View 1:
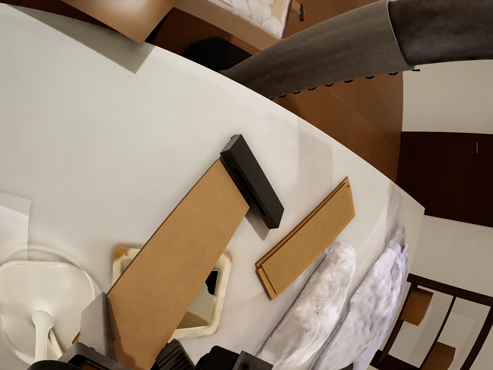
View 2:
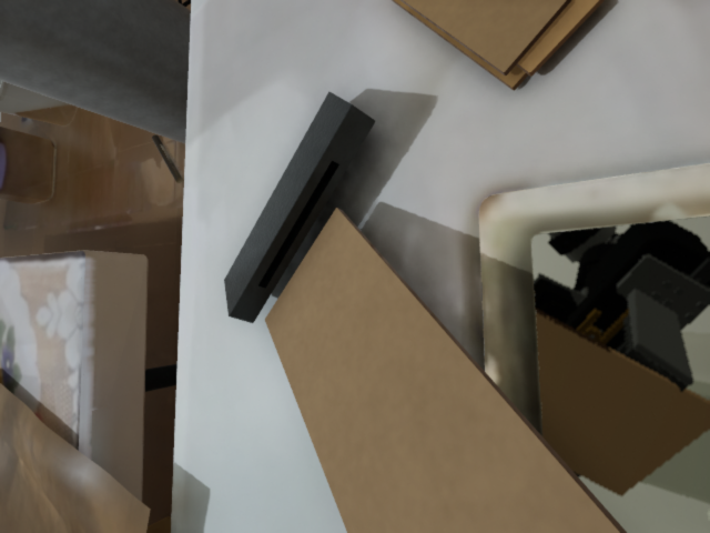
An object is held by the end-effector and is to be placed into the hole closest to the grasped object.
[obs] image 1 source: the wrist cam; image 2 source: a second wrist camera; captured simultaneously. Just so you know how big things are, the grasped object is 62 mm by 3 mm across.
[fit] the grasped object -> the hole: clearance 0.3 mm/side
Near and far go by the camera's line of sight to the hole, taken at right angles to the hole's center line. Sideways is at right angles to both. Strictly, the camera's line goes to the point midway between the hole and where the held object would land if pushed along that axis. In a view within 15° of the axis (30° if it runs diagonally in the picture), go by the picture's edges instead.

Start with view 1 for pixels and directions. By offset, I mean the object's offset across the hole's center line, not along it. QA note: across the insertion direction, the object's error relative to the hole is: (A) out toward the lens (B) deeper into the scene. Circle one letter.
A

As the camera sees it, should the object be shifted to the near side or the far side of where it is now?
the far side

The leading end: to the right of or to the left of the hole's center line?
Left

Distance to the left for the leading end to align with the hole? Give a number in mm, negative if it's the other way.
-19

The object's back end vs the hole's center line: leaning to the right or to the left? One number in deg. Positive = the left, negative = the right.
4

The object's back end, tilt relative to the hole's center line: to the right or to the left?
Left

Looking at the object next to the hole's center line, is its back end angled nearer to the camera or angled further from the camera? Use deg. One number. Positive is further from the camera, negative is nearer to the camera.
5
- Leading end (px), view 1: (234, 184)
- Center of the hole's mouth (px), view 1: (250, 193)
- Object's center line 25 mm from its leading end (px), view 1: (221, 201)
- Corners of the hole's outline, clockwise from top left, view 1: (233, 168), (236, 168), (266, 215), (263, 216)
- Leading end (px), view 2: (301, 266)
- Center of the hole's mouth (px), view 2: (296, 228)
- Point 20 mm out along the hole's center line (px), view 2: (307, 250)
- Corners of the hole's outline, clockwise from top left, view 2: (332, 160), (339, 164), (265, 288), (258, 285)
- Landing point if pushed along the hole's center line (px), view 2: (301, 266)
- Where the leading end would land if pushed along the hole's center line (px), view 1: (234, 184)

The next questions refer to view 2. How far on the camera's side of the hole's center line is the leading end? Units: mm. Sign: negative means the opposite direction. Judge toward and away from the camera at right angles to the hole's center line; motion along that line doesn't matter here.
-18
